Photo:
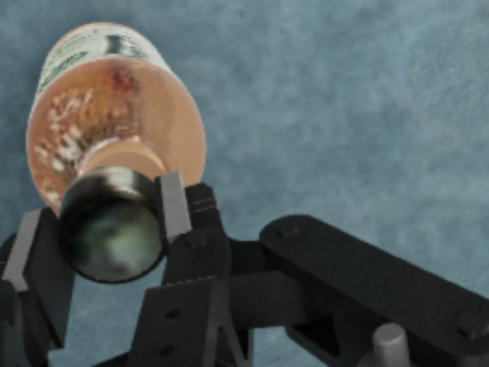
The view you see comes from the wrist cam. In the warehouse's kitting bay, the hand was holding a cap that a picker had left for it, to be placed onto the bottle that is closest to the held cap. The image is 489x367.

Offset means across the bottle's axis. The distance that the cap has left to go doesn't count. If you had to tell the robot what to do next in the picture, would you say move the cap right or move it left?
I'd say move it right.

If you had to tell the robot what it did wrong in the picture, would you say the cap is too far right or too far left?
I'd say it's too far left.

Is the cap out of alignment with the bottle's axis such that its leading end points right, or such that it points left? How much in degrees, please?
Right, 4°

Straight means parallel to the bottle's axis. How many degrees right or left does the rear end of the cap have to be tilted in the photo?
4° right.

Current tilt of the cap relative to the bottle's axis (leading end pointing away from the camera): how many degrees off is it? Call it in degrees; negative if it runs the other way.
-8

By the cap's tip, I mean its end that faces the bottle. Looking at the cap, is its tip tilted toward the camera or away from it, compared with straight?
toward
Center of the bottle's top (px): [125, 194]
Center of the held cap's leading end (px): [113, 213]
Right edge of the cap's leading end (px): [167, 206]
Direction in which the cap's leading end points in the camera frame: [-0.07, -0.26, 0.96]
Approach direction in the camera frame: [-0.12, -0.12, 0.99]
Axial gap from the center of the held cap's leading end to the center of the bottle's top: 12 mm
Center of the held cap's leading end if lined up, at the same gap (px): [128, 208]
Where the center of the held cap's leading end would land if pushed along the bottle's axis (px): [111, 199]
